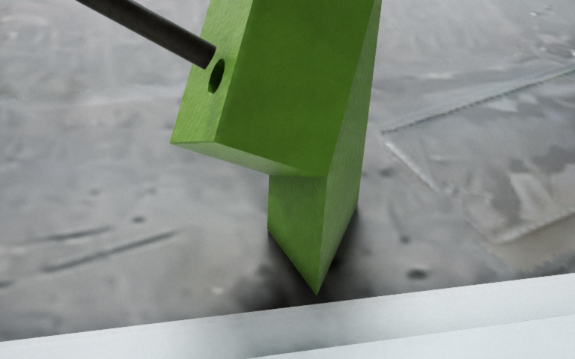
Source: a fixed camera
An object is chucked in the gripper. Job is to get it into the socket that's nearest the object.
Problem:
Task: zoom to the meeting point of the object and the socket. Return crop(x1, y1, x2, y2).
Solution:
crop(110, 0, 280, 170)
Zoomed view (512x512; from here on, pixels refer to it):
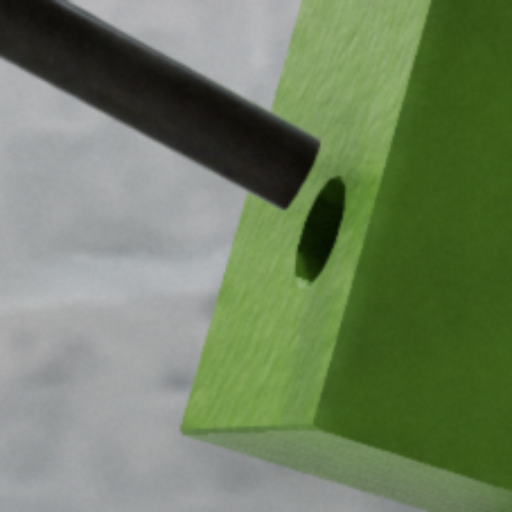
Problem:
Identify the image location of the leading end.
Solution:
(302, 175)
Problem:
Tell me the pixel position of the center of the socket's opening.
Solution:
(319, 232)
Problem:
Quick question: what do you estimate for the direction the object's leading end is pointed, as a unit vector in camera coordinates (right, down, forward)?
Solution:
[0.86, 0.44, 0.26]
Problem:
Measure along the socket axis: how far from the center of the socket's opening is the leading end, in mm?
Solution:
3 mm
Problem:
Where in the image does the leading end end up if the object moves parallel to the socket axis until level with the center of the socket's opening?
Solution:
(339, 188)
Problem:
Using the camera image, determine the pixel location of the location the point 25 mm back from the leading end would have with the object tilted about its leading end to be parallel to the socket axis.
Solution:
(22, 74)
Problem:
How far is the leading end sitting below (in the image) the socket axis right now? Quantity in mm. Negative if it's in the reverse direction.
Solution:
-4
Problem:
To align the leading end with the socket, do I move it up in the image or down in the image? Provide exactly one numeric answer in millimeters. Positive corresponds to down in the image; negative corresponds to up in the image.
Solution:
4
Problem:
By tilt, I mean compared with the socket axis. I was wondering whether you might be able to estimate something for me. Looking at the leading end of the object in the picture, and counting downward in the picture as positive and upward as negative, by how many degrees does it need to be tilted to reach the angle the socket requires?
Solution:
-9°
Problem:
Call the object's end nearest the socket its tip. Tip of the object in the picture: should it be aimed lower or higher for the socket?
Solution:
higher
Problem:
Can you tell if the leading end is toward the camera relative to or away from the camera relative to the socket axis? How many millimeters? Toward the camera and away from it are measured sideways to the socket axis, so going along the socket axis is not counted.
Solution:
toward, 1 mm
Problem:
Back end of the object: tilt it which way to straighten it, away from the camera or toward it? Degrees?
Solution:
Toward the camera, 9°
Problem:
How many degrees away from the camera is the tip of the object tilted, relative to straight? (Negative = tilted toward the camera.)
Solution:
-9°
